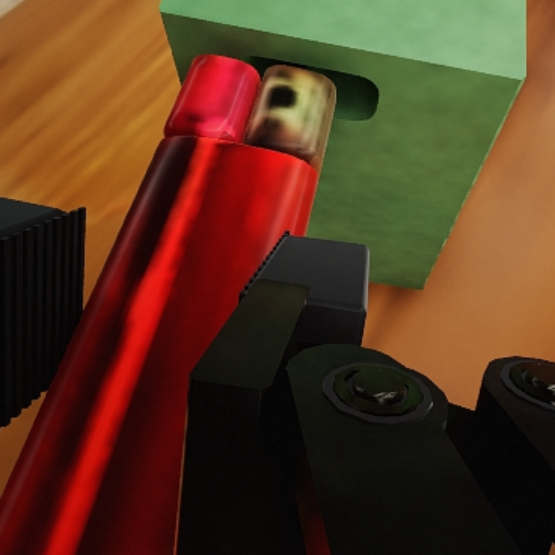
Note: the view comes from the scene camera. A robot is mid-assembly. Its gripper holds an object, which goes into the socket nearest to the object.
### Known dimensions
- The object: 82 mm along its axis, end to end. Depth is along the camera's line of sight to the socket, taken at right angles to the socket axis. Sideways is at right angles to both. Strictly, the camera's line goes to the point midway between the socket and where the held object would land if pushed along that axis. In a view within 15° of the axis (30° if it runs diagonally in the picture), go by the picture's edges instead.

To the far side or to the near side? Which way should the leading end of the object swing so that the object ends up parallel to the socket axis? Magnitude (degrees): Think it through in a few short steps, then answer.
If it were straight, the object would be seen about 50° from end-on
It's seen about 44° from end-on
Its rear end leans 50 - 44 = 6° to the near side, so its leading end points to the far side
Final answer: near side, 6 degrees
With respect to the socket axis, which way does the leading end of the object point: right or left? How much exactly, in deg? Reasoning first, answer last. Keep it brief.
Leading end at (268, 82)
50 mm back along its center line: (153, 418)
If it were straight, that would be at (164, 429)
The difference has a component of 11.1 px left
At about 10.23 px/mm, that's 11.1 / 10.23 = 1.1 mm
Its rear end leans asin(1.1 / 50) = 1° that way, so its leading end points right
Final answer: right, 1 degree
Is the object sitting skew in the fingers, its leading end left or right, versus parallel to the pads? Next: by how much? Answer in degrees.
0 degrees
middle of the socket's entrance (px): (307, 91)
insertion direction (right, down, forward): [0.11, -0.87, 0.48]
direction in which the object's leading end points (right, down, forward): [0.09, -0.82, 0.57]
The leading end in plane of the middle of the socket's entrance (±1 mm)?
yes
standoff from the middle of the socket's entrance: 1.0 mm
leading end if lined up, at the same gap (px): (306, 96)
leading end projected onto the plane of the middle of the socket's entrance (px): (269, 77)
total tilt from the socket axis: 6 degrees
